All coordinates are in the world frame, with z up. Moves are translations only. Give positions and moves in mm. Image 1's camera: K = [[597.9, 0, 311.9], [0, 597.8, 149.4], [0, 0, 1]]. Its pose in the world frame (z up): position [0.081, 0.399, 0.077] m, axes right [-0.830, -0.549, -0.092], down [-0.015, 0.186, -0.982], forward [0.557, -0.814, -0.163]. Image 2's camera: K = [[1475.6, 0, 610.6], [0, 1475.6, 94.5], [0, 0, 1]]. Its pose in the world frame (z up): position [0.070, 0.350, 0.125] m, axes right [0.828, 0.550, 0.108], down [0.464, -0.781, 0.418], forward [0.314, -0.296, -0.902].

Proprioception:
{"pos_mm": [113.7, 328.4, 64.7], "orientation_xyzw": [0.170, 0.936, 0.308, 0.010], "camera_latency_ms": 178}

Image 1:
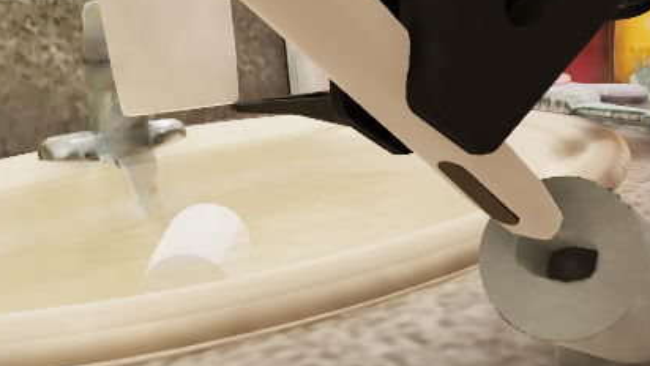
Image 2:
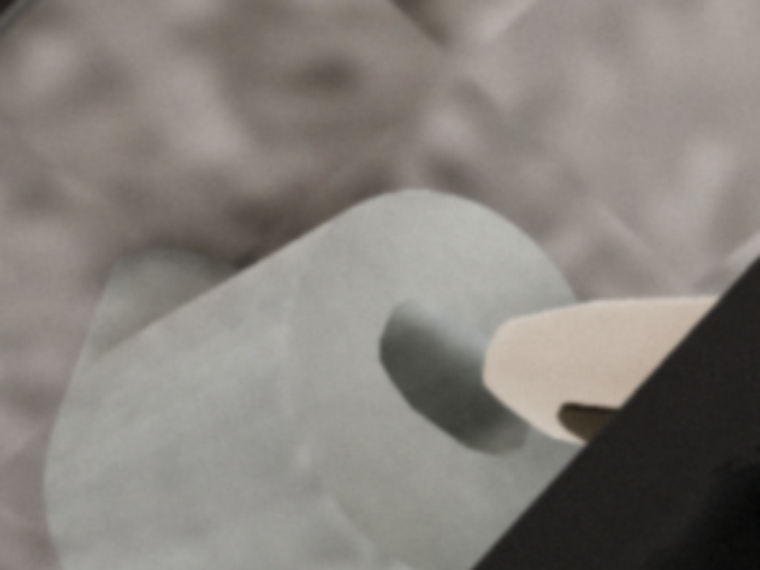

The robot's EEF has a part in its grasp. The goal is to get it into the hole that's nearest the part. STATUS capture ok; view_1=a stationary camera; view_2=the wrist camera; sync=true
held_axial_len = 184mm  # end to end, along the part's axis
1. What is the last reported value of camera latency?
178 ms

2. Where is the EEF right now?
[113.7, 328.4, 64.7]

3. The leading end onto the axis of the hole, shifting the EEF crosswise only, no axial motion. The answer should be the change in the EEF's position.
[0.7, 1.1, -2.1]
